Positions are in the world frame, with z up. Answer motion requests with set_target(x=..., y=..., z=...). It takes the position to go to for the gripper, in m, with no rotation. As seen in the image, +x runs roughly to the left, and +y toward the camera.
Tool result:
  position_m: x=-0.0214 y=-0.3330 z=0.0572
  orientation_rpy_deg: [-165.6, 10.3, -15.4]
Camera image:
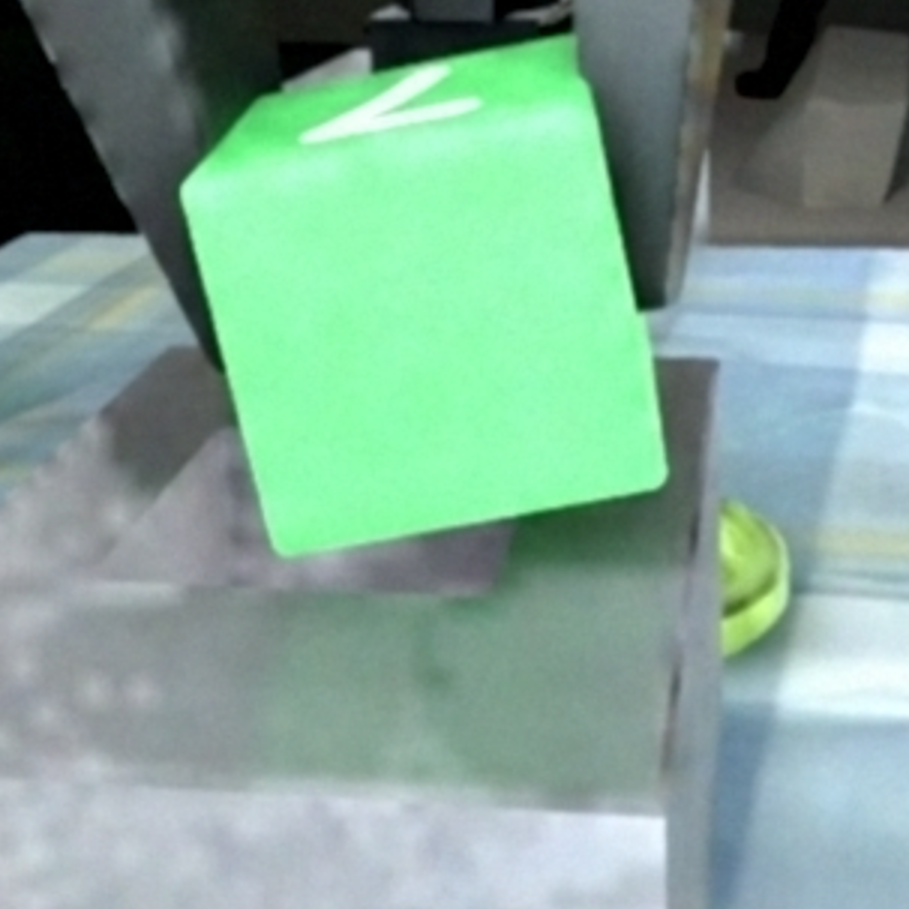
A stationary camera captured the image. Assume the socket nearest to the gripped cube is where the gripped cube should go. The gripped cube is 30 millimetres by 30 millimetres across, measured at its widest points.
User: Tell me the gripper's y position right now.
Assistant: -0.3330
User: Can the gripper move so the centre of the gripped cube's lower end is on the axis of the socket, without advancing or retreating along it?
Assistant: set_target(x=-0.0093, y=-0.3365, z=0.0572)
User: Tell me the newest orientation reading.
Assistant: [-165.6, 10.3, -15.4]
